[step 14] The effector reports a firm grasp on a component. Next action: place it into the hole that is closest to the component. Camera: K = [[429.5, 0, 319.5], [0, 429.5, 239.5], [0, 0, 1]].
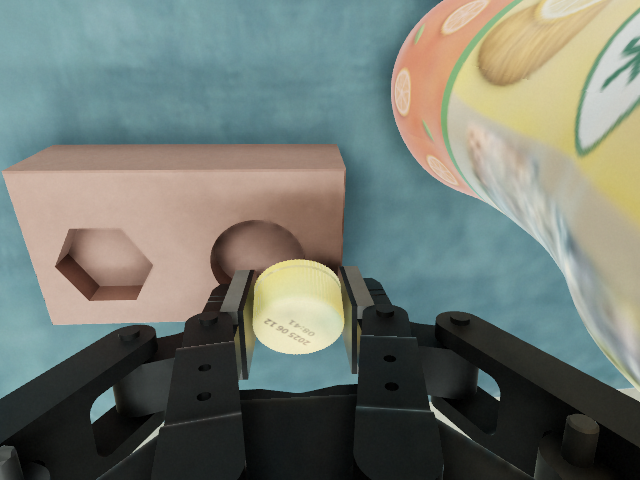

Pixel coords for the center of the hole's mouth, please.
(258, 263)

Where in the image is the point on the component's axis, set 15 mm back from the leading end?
(298, 324)

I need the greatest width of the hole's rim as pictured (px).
95 px

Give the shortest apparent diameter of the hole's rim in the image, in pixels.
81 px

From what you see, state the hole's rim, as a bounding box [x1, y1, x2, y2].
[210, 220, 305, 301]

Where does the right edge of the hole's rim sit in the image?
(305, 265)

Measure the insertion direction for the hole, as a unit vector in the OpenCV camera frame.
[-0.06, -0.45, 0.89]

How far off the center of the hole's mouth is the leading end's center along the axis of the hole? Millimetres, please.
9.7 mm

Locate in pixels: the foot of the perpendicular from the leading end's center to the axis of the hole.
(256, 276)

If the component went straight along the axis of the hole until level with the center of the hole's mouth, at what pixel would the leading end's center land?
(297, 276)

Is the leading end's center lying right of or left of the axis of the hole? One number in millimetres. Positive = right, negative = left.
14.8

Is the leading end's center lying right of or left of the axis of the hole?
Right

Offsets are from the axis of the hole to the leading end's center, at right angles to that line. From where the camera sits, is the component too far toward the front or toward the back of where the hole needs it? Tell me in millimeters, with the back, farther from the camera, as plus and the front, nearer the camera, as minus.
+5.0 mm

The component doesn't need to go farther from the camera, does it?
No, it doesn't.

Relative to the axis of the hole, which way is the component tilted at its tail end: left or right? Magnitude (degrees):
Right, 1 deg

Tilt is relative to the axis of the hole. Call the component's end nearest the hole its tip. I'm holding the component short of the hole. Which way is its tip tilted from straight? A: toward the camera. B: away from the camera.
A

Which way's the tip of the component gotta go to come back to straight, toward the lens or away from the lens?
Away

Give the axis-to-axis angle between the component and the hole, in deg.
13 deg
